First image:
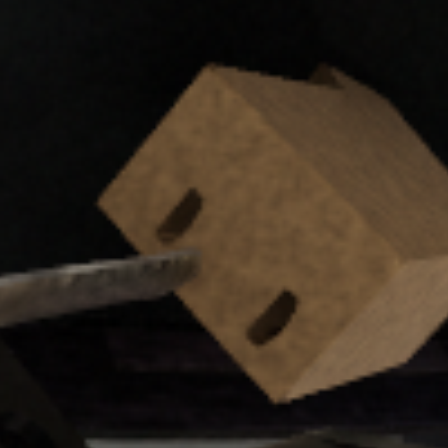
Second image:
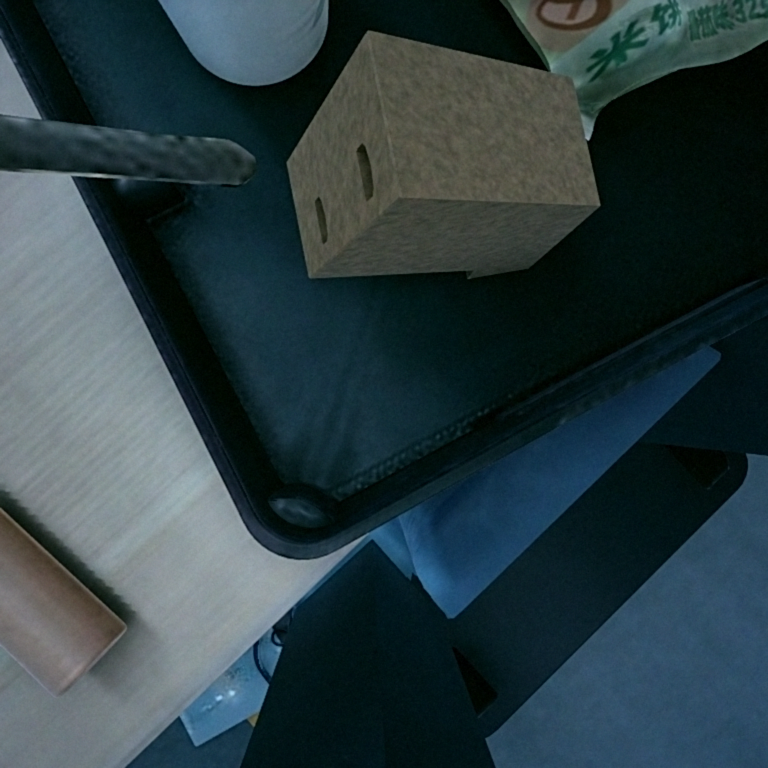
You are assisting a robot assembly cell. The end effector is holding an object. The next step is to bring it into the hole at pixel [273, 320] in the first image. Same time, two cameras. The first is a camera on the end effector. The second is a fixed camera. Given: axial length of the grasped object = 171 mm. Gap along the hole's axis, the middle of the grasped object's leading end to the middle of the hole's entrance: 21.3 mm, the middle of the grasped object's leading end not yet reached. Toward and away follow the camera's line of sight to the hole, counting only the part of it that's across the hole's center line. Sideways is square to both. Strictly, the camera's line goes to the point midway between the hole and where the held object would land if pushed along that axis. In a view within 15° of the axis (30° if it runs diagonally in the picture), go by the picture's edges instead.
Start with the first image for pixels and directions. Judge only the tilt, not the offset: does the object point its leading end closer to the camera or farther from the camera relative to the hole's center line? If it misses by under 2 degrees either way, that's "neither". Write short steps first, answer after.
If it were straight, the object would be seen about 31° from end-on
It's seen about 28° from end-on
Its tail end leans 31 - 28 = 3° closer to the camera, so its leading end points farther from the camera
Answer: Farther

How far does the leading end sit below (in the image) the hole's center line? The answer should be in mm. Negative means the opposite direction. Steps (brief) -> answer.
Leading end at (193, 271), hole at (273, 320)
Gap along the axis ≈ 21.3 mm
Pushed straight in, it lands at (256, 265)
Its miss has a component of 56.5 px up in the image
Scale that way ≈ 5.7 px/mm
Offset = 56.5 / 5.7 = 9.9 mm
Answer: -9.9

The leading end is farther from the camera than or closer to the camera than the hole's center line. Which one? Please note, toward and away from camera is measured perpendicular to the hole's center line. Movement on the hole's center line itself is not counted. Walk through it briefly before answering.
The first image: leading end at (193, 271), hole at (273, 320)
The second image: leading end at (254, 164), hole at (365, 171)
Let g be the gap along the axis, d the offset away from the first image's camera, and s the offset downward in the first image
s ≈ -9.9 mm
In the first image it looks 10.9 mm out along the axis: 0.46 g + 0.89 d + 0.04 s = 10.9
In the second image it looks 23.5 mm out along the axis: 0.87 g + 0.07 d - 0.48 s = 23.5
Solving: g = 21.4 mm, d = 1.6 mm
Answer: Farther

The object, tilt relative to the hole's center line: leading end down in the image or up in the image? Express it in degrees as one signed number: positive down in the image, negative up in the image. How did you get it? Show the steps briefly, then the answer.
Leading end at (193, 271)
30 mm back along its center line: (92, 290)
If it were straight, that would be at (83, 278)
The difference has a component of 12.8 px down in the image
At about 7.16 px/mm, that's 12.8 / 7.16 = 1.8 mm
Its tail end leans asin(1.8 / 30) = 3° that way, so its leading end points up in the image
Answer: -3
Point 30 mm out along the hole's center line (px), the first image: (183, 335)
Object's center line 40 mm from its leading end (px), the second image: (24, 141)
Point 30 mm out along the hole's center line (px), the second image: (225, 161)
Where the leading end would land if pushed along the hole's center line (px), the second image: (344, 171)

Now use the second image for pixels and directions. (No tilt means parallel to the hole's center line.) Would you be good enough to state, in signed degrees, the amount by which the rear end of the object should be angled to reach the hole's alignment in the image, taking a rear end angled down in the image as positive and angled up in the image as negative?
+2°

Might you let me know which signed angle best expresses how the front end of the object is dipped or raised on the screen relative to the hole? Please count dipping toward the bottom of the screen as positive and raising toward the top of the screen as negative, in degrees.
+2°
